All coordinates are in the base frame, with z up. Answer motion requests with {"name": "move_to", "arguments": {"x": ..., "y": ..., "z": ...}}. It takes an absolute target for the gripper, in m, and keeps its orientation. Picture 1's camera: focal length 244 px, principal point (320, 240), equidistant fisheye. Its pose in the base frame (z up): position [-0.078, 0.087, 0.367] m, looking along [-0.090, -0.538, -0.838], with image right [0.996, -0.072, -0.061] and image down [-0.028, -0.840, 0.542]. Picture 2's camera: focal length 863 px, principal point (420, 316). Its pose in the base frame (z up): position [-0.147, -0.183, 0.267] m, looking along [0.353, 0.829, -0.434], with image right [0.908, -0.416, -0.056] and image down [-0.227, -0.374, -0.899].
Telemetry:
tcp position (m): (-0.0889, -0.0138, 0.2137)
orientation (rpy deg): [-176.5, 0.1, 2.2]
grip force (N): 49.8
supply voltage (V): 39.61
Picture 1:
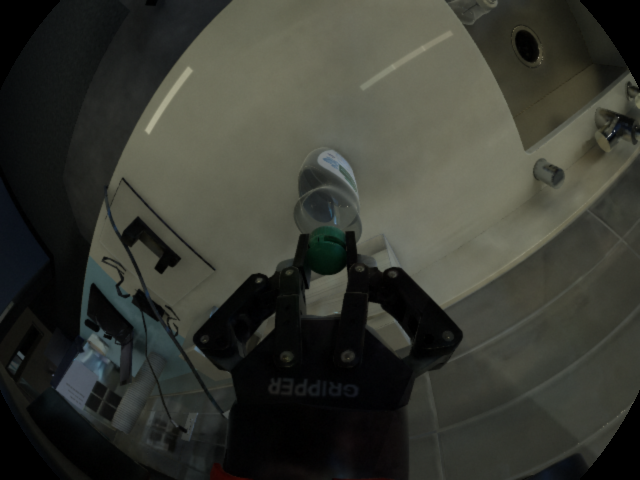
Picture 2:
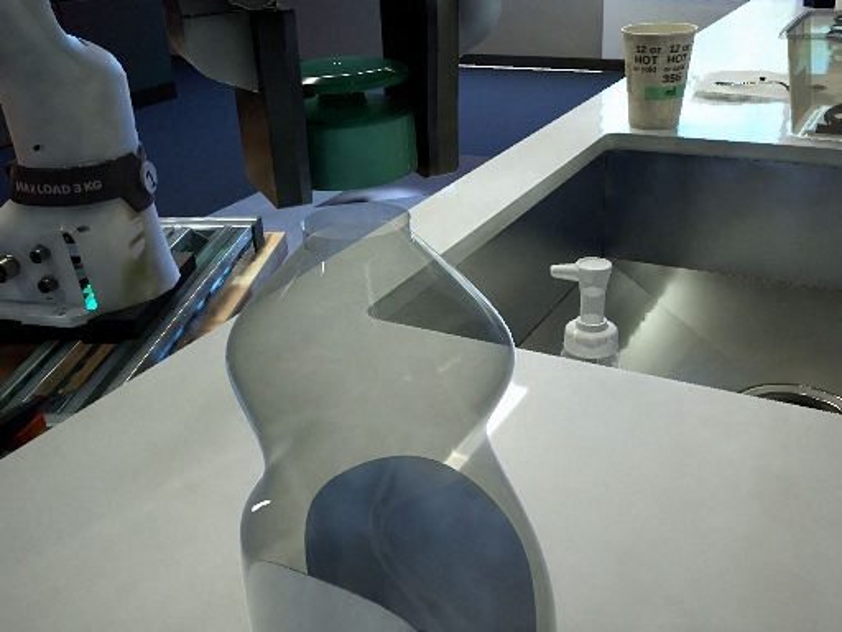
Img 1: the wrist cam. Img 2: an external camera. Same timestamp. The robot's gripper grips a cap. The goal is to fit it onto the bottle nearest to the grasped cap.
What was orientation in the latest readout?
[-176.5, 0.1, 2.2]

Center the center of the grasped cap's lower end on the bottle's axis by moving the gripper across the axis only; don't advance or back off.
{"name": "move_to", "arguments": {"x": -0.0901, "y": -0.0192, "z": 0.2137}}
